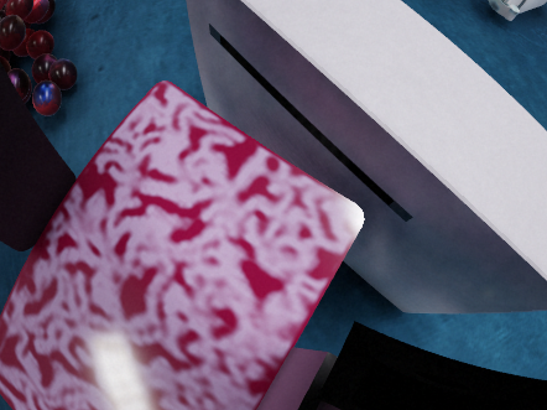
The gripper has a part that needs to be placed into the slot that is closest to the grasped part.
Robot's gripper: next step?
Swing the part's tail end 11 deg toward the top of the picture and 4 deg further from the camera, pivoting on its leading end. Shift the part 0.9 mm toward the bottom of the picture. Then guide it straight in.

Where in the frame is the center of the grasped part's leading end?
[253, 141]

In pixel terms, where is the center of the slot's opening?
[295, 113]

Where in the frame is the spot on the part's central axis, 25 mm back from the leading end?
[184, 236]

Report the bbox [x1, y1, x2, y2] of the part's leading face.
[165, 77, 367, 213]

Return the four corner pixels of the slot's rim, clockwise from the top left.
[219, 34], [394, 200], [388, 205], [220, 44]

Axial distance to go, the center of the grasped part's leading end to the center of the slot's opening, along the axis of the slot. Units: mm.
11.8 mm

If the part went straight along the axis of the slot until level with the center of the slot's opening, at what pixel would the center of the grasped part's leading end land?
[292, 110]
